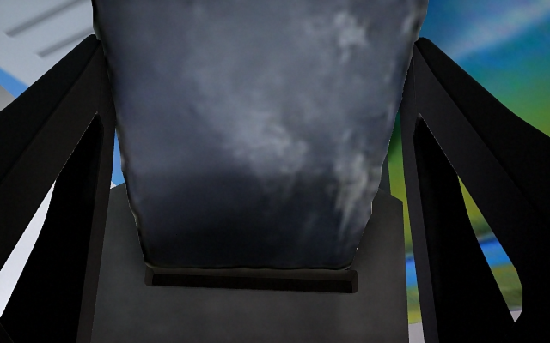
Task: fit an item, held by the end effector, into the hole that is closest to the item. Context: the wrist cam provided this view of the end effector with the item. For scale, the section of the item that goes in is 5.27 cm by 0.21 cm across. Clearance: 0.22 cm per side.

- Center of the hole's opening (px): [251, 277]
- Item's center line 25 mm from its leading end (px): [250, 202]
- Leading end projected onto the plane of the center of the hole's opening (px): [250, 279]
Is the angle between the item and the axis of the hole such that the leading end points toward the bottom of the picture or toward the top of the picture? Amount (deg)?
20.3° down
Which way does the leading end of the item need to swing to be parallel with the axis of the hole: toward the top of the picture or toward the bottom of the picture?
Up
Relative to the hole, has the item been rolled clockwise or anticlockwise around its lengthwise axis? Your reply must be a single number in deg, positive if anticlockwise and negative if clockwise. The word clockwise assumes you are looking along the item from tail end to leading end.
+2.9
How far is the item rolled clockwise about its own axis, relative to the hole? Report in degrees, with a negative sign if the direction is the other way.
-2.9
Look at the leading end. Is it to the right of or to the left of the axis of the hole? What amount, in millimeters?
0.3 mm left
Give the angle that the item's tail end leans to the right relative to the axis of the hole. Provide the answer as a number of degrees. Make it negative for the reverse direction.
+0.8
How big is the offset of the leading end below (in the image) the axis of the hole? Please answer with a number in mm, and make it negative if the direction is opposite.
+0.4
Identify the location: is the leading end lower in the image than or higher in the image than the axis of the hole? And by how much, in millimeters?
0.4 mm lower
